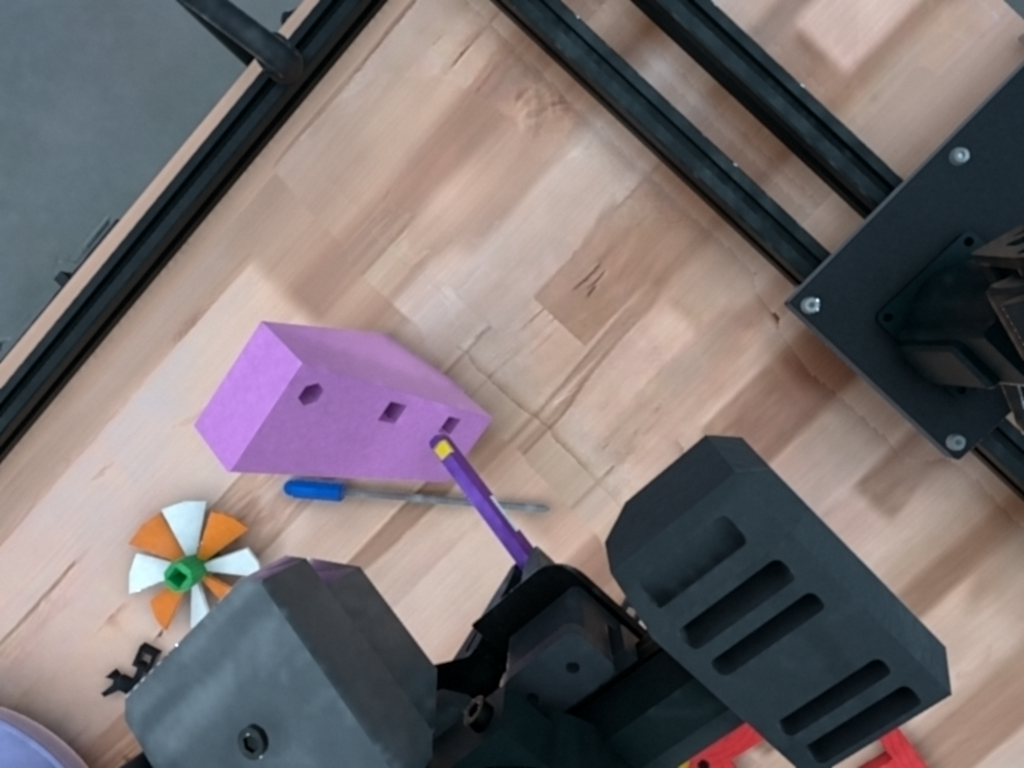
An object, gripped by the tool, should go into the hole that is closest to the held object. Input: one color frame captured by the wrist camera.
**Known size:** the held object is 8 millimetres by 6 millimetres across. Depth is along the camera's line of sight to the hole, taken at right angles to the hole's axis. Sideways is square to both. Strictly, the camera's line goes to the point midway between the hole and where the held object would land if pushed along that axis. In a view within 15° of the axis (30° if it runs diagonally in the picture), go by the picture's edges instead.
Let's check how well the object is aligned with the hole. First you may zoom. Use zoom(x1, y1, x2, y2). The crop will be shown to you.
zoom(320, 340, 500, 520)
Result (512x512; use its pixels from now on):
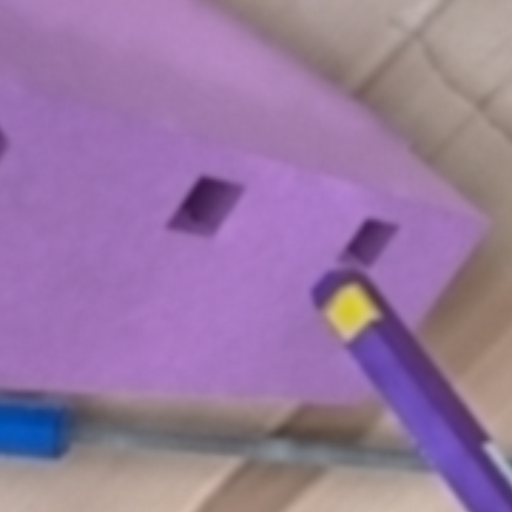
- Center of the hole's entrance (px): [207, 206]
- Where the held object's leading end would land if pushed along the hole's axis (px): [221, 173]

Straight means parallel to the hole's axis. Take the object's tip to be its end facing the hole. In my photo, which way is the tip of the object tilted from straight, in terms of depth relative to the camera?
Toward the camera

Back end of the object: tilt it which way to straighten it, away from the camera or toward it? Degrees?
Toward the camera, 10.5°
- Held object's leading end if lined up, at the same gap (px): [315, 311]
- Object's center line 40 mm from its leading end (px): [495, 496]
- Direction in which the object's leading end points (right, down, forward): [-0.61, -0.73, 0.31]
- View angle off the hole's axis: 56.0 degrees

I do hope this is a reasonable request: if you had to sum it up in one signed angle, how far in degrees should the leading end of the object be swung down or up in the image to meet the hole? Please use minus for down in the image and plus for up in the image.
-8.8°

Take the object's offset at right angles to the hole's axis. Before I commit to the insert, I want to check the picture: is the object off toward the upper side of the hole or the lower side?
It's off toward the upper side in the picture.

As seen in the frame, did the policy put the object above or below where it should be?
Above

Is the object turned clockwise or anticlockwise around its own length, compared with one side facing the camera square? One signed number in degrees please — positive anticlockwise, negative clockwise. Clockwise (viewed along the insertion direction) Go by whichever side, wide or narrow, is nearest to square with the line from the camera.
30.5

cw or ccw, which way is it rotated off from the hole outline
ccw

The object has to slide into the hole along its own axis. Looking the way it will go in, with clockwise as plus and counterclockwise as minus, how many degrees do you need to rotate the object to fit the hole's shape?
+9.3°
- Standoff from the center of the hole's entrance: 26.7 mm
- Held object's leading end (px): [331, 277]

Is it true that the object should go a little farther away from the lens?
Yes

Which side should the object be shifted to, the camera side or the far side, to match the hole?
The far side, 3.8 mm.
